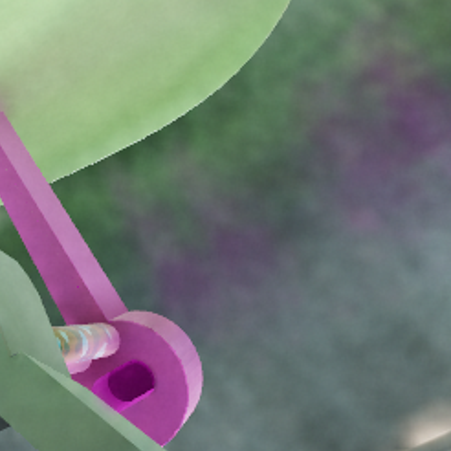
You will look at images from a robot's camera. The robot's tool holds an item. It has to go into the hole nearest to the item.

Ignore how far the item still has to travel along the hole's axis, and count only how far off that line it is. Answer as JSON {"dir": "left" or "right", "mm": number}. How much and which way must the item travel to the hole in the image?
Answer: {"dir": "right", "mm": 6}
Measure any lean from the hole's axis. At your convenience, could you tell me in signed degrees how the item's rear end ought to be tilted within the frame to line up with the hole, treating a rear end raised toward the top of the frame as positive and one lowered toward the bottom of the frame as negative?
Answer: -4.1°
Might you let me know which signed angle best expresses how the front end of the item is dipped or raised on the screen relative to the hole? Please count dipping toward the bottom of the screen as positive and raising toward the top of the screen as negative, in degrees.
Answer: +4.1°
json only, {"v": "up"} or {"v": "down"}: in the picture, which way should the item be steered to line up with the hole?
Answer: {"v": "down"}
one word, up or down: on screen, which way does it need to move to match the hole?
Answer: down
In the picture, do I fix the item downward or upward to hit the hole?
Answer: Fix it downward in the picture.
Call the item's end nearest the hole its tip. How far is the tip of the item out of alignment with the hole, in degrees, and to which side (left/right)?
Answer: 1.9 degrees, right
